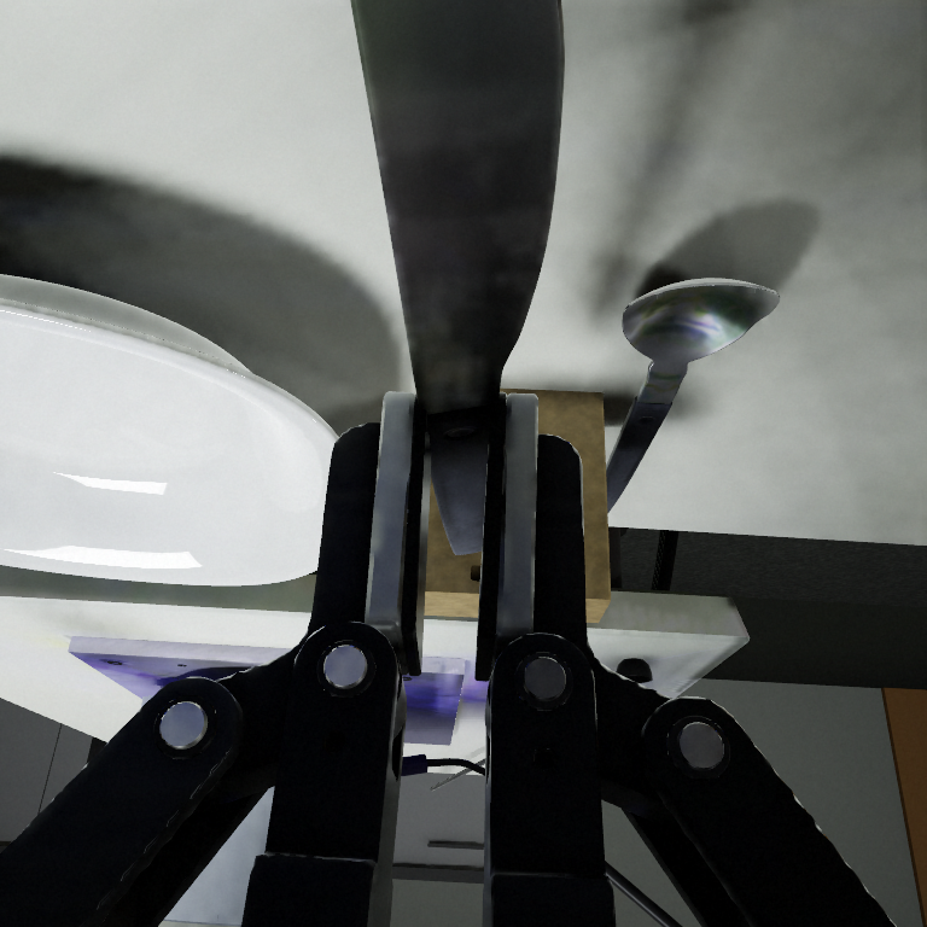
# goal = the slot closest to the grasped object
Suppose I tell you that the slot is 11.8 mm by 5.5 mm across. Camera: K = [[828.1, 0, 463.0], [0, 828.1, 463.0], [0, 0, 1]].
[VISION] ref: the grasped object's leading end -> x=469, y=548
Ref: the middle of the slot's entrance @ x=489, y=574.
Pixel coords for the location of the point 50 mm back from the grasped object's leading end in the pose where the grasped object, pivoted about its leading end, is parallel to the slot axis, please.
x=473, y=469

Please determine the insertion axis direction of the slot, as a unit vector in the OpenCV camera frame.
[-0.01, 0.45, 0.89]

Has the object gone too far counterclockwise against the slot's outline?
Yes

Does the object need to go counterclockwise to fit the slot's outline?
No

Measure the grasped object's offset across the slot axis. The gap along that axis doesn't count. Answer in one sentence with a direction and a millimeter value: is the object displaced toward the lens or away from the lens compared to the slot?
It is displaced 2.3 mm toward the lens.

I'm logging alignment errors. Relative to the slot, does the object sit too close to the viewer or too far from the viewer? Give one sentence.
It sits too close to the viewer.

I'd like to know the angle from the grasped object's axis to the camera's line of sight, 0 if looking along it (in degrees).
10°

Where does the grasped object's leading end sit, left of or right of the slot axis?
Left

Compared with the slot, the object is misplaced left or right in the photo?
Left

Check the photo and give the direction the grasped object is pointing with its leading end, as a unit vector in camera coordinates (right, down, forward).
[0.02, 0.28, 0.96]

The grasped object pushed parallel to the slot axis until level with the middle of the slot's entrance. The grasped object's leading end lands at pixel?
x=467, y=579

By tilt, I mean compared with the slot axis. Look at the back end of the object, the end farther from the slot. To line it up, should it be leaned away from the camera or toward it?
Away

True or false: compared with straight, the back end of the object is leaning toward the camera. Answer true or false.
true

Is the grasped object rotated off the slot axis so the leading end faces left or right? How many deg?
Right, 1°

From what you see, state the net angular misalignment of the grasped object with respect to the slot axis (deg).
11°
